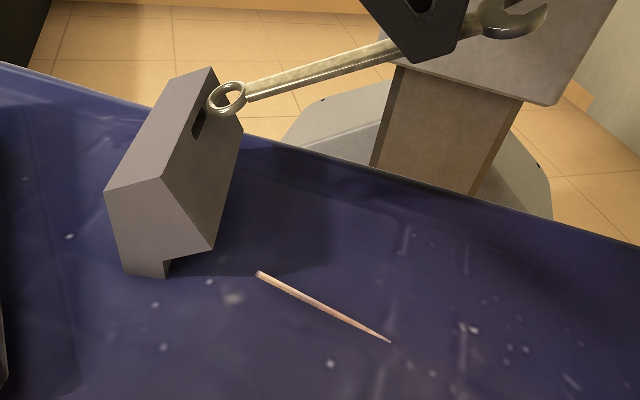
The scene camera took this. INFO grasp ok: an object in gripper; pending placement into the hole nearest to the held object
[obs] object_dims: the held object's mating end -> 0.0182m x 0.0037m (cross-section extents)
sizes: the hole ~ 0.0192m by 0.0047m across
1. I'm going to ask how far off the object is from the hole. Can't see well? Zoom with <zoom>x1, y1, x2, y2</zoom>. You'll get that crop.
<zoom>150, 0, 360, 210</zoom>
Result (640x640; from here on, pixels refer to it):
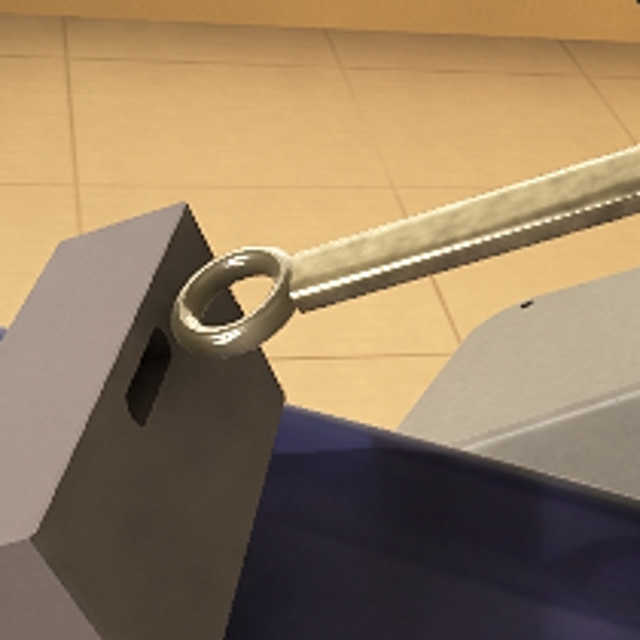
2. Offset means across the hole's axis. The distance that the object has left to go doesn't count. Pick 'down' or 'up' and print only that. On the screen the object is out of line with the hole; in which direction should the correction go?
down
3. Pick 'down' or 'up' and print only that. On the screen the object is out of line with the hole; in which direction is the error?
up
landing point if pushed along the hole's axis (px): (157, 325)
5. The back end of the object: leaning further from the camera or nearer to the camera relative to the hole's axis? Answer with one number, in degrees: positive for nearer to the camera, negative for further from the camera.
1
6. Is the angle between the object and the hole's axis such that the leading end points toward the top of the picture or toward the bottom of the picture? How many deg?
0 degrees
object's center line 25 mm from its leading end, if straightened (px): (353, 266)
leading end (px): (173, 320)
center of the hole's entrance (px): (149, 375)
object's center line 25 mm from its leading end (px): (352, 265)
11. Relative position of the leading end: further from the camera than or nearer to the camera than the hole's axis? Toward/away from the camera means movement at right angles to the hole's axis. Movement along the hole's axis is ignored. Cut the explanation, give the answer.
further
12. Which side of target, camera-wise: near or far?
Far.
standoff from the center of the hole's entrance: 2 mm
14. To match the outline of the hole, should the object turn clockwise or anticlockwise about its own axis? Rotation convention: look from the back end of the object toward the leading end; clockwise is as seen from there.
clockwise
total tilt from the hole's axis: 1 degree
